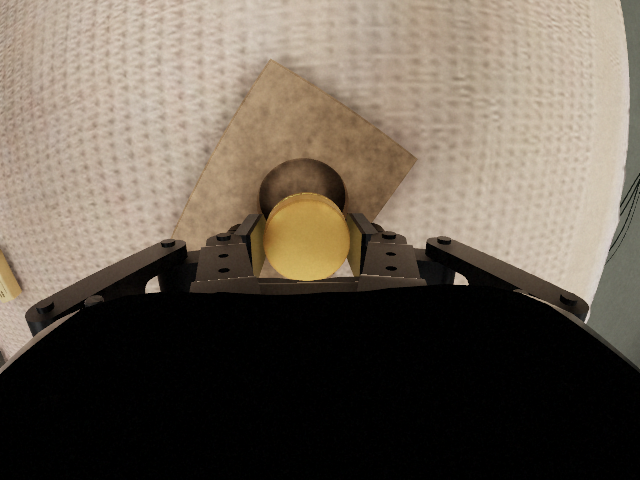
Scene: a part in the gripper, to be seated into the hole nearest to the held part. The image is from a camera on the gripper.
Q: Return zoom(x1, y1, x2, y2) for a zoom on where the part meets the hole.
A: zoom(190, 100, 410, 320)
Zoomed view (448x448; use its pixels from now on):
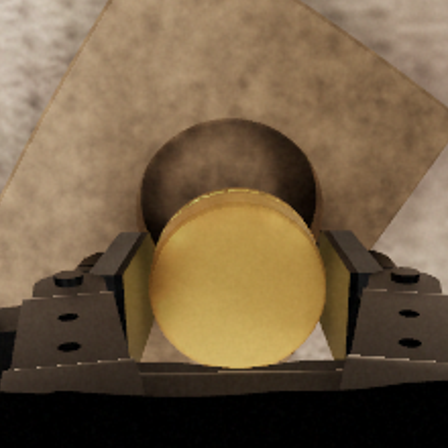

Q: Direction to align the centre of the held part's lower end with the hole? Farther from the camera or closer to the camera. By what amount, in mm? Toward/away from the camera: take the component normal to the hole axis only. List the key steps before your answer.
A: Leading end at (236, 268), hole at (229, 212)
Gap along the axis ≈ 3.6 mm
Pushed straight in, it lands at (235, 263)
Its miss has a component of 51.1 px farther from the camera
Scale that way ≈ 3.89 px/mm
Offset = 51.1 / 3.89 = 13.1 mm
Answer: 13.1 mm closer

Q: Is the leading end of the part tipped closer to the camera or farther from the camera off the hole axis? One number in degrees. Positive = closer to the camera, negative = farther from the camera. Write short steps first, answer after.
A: If it were straight, the part would be seen about 21° from end-on
It's seen about 17° from end-on
Its tail end leans 21 - 17 = 4° closer to the camera, so its leading end points farther from the camera
Answer: -4

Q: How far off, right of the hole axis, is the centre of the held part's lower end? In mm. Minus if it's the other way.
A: 0.3

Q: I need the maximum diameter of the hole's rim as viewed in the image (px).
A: 188

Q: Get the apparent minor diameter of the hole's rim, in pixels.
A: 179

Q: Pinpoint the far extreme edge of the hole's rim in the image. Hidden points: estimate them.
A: (237, 298)

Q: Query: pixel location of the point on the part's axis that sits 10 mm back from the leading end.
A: (237, 281)

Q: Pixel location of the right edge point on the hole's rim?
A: (323, 204)

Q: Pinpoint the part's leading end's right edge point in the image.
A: (317, 261)

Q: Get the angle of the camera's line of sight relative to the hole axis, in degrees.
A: 16

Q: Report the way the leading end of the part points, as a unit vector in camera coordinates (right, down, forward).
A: [-0.07, -0.32, 0.95]
